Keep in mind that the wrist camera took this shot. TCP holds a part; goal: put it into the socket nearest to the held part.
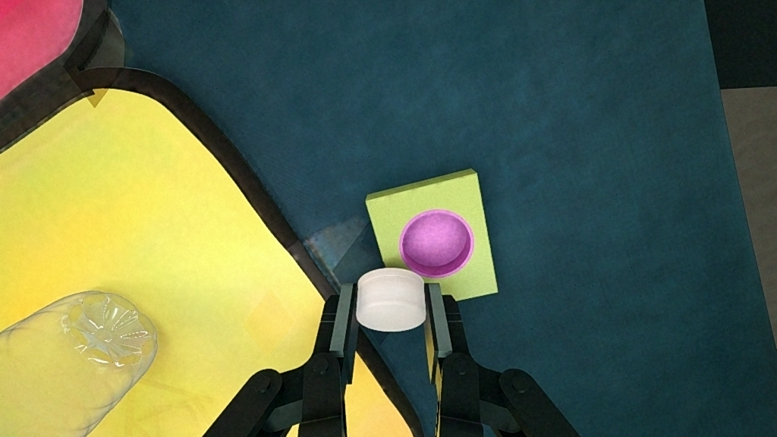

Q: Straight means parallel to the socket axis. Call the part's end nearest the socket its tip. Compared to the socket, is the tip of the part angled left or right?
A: Right.
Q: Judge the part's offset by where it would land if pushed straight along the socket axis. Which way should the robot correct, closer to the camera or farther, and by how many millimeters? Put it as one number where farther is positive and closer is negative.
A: -12 mm
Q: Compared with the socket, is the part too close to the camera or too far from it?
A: Too far
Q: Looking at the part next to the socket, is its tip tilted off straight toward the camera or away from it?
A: Its tip is tilted off toward the camera.
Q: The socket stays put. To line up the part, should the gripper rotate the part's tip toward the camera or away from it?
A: Rotate the tip 31° away from the camera.
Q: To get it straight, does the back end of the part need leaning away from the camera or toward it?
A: Toward the camera
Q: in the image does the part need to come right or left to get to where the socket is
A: right
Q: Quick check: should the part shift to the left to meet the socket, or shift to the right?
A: It should shift to the right.
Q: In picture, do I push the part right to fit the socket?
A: Yes
